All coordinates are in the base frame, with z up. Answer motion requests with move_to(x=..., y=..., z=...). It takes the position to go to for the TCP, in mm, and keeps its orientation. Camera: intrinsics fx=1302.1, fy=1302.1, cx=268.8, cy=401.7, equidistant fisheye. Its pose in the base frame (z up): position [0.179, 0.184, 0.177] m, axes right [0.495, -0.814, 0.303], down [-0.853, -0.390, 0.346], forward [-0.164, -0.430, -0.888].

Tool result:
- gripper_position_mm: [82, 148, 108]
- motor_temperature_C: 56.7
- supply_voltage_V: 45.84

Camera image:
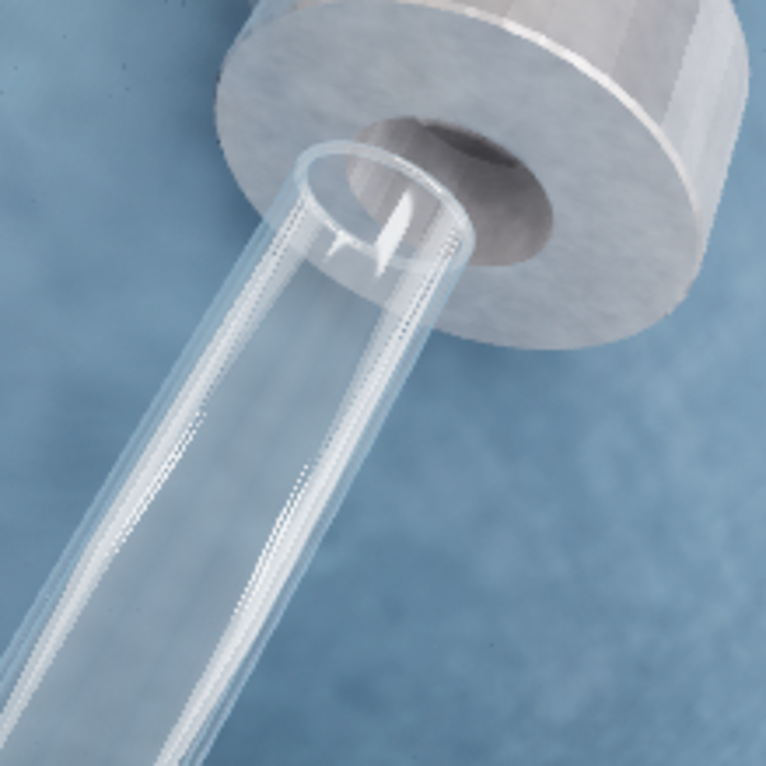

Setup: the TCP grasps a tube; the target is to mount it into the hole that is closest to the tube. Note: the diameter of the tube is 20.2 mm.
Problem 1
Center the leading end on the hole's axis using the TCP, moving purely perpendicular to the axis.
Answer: move_to(x=82, y=143, z=110)

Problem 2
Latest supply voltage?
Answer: 45.84 V
